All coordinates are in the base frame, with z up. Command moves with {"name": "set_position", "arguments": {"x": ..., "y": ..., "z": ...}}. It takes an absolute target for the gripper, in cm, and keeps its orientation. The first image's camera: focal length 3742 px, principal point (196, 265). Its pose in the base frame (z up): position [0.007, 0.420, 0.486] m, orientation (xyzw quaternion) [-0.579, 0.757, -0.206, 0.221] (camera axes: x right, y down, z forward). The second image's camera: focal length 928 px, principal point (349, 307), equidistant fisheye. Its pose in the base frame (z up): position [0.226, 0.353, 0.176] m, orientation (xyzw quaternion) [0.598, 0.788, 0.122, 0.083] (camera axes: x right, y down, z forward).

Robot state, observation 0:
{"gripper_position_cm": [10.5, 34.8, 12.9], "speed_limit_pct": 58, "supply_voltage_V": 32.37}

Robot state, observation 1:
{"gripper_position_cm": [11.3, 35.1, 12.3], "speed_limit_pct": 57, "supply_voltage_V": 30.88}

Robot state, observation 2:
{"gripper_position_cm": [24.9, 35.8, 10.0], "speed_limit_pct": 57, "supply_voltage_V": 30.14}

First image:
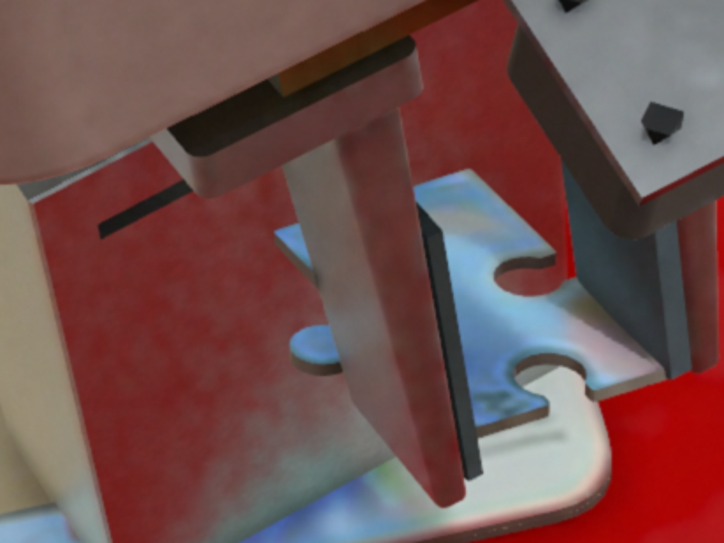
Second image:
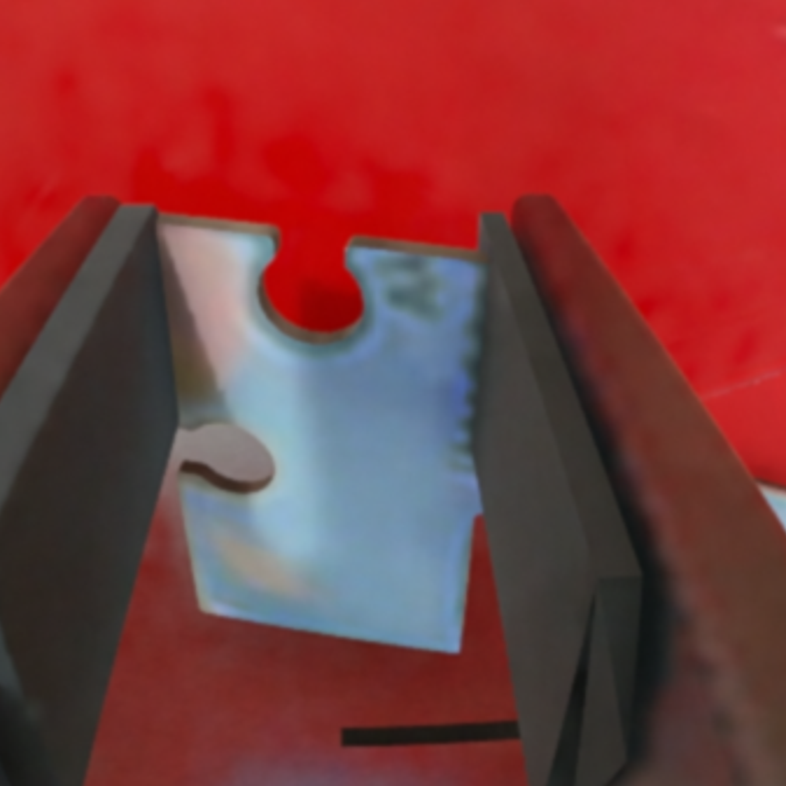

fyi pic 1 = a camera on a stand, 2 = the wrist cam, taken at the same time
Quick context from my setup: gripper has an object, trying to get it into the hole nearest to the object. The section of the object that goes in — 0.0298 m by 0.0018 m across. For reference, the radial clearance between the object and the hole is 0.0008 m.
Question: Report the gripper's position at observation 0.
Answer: [10.5, 34.8, 12.9]
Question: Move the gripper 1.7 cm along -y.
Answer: {"name": "set_position", "arguments": {"x": 24.9, "y": 34.1, "z": 10.0}}
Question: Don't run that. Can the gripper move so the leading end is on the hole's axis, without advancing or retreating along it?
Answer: {"name": "set_position", "arguments": {"x": 24.4, "y": 37.5, "z": 10.4}}
